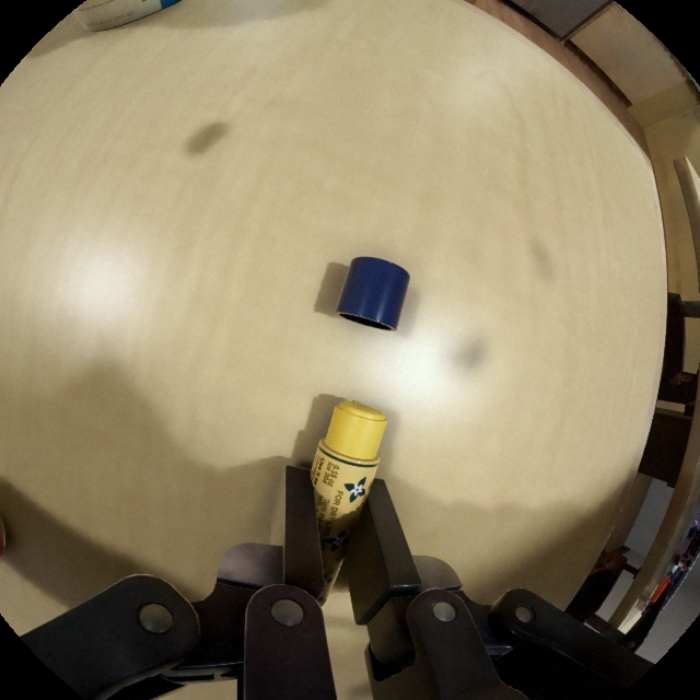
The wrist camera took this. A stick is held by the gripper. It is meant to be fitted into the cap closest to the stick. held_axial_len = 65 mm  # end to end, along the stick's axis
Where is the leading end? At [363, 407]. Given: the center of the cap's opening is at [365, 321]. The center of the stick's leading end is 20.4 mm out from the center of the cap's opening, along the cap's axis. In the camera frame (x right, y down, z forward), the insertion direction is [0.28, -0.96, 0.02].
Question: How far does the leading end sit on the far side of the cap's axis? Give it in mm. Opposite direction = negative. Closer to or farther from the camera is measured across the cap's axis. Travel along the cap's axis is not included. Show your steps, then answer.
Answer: Leading end at [363, 407], cap at [365, 321]
Gap along the axis ≈ 20.4 mm
Pushed straight in, it lands at [386, 328]
Its miss has a component of 0.6 px further from the camera
Scale that way ≈ 0.48 px/mm
Offset = 0.6 / 0.48 = 1.2 mm
Answer: +1.2
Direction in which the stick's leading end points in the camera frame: [0.28, -0.96, 0.03]
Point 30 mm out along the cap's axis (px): [331, 437]
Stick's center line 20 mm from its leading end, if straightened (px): [341, 478]
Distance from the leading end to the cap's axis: 5.6 mm
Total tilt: 1°
